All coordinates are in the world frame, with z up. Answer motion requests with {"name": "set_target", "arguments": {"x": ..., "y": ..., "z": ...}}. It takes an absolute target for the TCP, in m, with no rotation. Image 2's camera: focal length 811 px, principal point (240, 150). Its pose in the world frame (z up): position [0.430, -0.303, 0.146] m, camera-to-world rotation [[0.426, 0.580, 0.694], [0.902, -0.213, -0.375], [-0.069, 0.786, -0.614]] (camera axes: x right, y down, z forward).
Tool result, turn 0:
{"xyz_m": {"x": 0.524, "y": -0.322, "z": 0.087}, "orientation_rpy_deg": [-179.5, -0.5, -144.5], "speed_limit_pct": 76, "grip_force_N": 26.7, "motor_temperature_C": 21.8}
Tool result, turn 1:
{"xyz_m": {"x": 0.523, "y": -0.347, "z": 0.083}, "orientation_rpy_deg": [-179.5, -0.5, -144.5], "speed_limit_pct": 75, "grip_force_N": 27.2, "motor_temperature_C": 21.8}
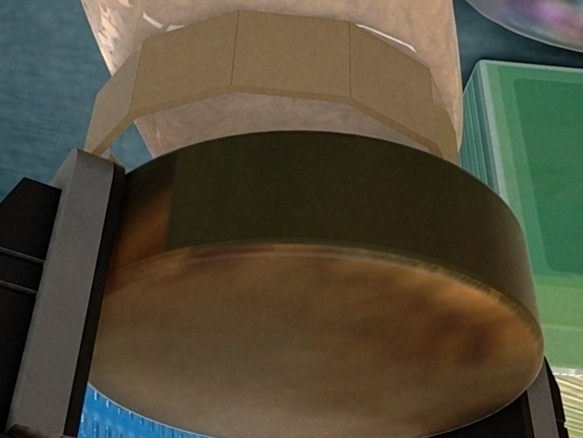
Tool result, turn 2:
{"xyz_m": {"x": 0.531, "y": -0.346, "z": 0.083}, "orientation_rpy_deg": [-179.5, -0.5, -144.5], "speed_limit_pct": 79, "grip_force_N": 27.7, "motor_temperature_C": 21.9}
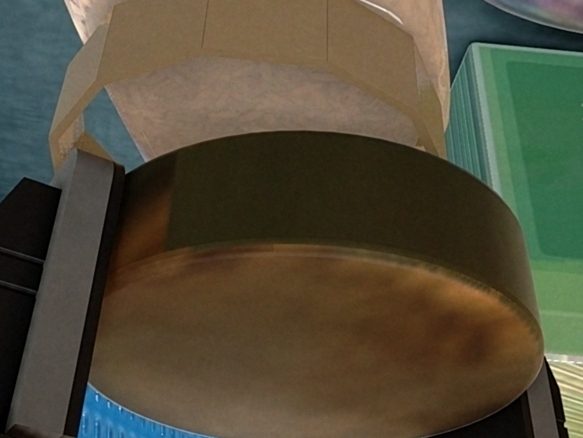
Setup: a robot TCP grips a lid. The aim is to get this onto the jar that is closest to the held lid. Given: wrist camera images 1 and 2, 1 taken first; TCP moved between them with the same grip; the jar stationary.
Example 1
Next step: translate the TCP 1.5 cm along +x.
{"name": "set_target", "arguments": {"x": 0.546, "y": -0.346, "z": 0.083}}

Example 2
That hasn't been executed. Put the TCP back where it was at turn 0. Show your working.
Now at {"x": 0.531, "y": -0.346, "z": 0.083}
Move by {"x": -0.007, "y": 0.024, "z": 0.004}
x: 0.531 - 0.007 = 0.524
y: -0.346 + 0.024 = -0.322
z: 0.083 + 0.004 = 0.087
=> {"name": "set_target", "arguments": {"x": 0.524, "y": -0.322, "z": 0.087}}

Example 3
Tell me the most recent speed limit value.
79%
